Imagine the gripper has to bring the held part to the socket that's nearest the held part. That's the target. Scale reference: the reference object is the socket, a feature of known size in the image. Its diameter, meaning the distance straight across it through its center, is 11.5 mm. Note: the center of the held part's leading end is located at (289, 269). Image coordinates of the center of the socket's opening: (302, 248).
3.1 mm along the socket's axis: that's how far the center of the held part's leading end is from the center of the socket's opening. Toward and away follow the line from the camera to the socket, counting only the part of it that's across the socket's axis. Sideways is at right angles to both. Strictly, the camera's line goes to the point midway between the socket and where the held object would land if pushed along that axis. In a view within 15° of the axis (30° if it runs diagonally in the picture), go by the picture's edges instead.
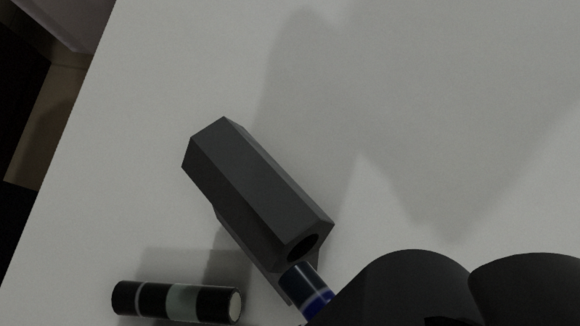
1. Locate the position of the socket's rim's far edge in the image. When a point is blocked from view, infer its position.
(306, 253)

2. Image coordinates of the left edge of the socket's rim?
(287, 261)

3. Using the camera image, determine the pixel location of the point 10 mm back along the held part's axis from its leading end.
(312, 297)

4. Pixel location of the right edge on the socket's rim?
(318, 234)

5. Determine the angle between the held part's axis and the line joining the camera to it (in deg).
73°

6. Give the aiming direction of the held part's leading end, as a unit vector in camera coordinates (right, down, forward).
[-0.58, -0.70, 0.42]

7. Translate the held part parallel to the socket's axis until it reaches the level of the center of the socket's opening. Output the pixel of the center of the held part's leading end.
(282, 261)

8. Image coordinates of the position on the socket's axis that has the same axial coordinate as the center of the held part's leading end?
(309, 256)

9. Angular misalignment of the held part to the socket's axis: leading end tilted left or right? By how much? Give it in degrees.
right, 1°

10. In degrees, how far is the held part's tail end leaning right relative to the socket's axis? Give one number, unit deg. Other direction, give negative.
-1

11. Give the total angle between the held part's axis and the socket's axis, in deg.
1°
